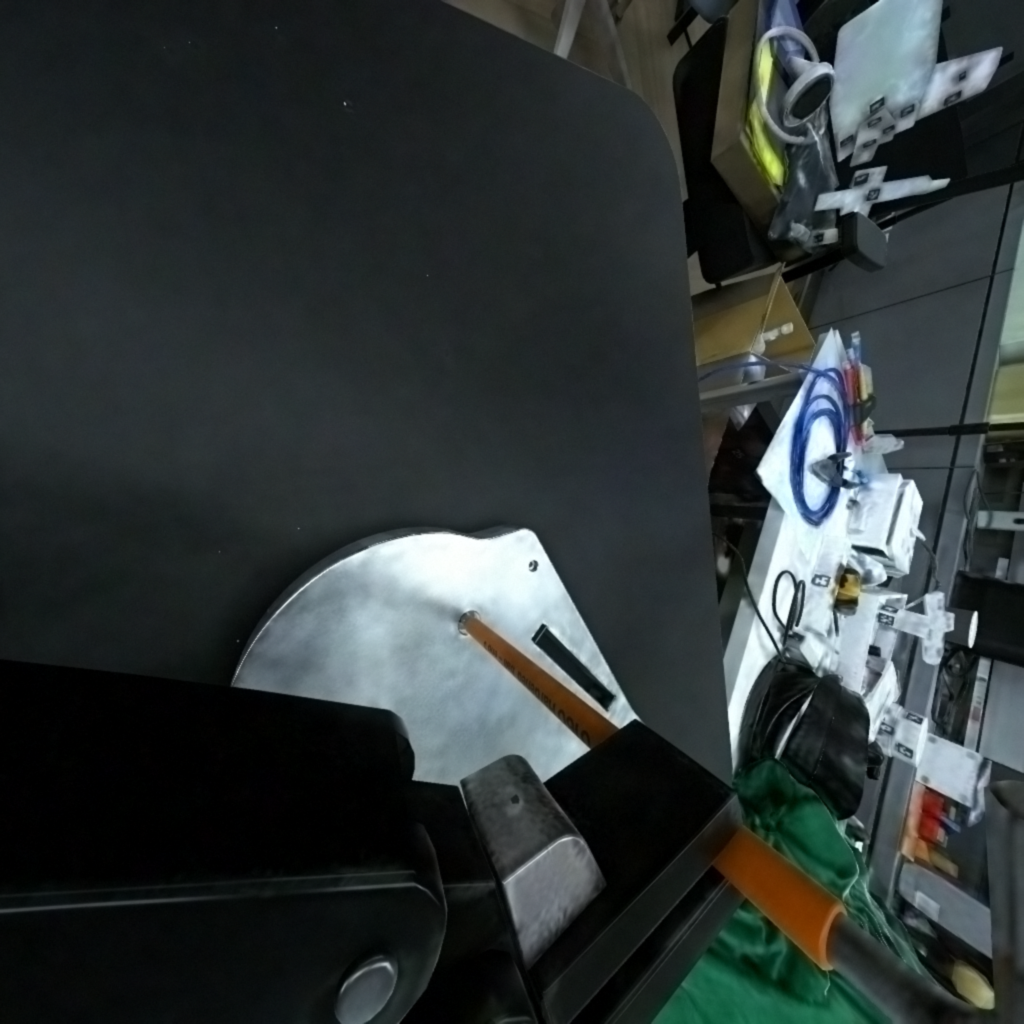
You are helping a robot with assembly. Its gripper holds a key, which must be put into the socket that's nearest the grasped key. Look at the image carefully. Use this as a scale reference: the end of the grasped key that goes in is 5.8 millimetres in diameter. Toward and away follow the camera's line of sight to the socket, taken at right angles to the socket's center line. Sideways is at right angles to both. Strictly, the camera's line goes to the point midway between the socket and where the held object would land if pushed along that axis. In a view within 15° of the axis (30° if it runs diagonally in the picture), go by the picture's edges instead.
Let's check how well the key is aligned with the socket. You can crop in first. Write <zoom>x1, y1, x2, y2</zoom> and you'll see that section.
<zoom>400, 570, 500, 670</zoom>
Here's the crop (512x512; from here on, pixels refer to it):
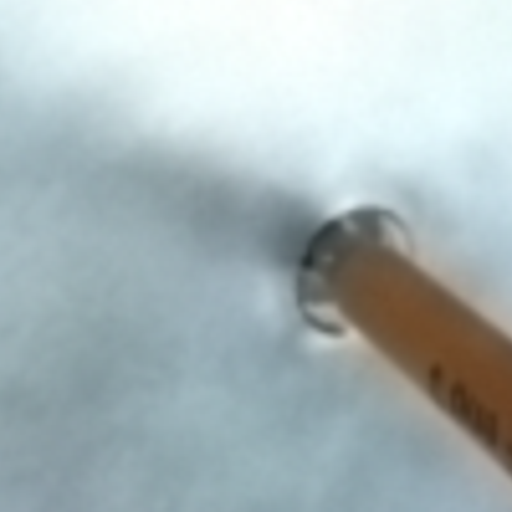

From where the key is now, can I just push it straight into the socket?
No. Swing the key's back end 7 degrees away from the camera, pivoting on its leading end. Shift the key 4.3 mm away from the camera. Then push it straight in.
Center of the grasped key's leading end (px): [331, 249]
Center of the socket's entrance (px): [356, 271]
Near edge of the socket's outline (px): [317, 238]
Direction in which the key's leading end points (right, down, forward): [-0.46, 0.00, 0.89]
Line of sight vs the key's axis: 26 degrees

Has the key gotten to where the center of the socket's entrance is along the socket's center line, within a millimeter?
Yes
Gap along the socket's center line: 0.6 mm
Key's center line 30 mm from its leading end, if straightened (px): [479, 376]
